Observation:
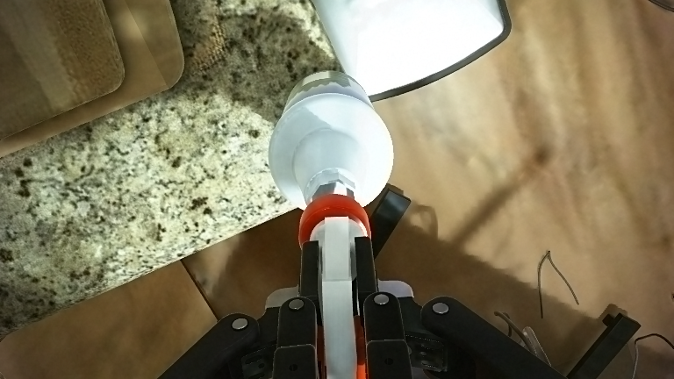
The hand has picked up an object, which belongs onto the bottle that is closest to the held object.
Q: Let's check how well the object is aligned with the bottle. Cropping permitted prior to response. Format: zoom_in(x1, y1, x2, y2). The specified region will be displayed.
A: zoom_in(220, 129, 470, 379)
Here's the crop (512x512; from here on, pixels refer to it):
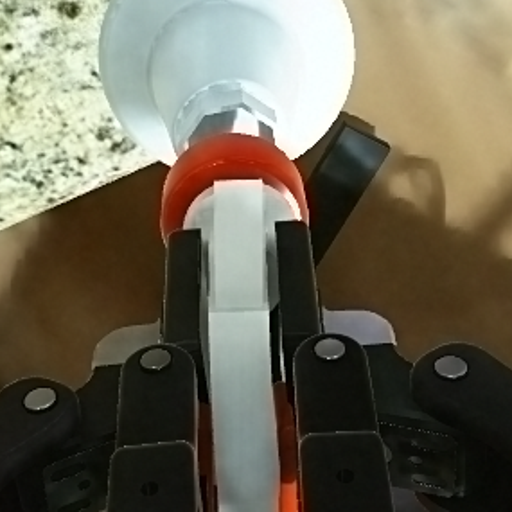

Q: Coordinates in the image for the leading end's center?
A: (233, 198)

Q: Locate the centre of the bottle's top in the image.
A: (231, 153)

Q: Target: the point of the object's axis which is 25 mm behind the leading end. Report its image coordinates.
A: (236, 247)

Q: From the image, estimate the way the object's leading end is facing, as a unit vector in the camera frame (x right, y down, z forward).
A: [-0.03, -0.35, 0.94]

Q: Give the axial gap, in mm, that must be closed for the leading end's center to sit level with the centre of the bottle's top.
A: 23.7 mm

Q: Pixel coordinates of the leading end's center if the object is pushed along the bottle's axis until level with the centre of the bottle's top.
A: (231, 161)

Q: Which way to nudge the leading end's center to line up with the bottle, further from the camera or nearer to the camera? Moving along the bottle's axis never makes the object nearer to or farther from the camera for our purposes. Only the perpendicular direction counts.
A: nearer

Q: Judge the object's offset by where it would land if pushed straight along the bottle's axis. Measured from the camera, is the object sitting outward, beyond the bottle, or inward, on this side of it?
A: Outward

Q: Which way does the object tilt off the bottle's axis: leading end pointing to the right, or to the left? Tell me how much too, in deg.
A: 0°
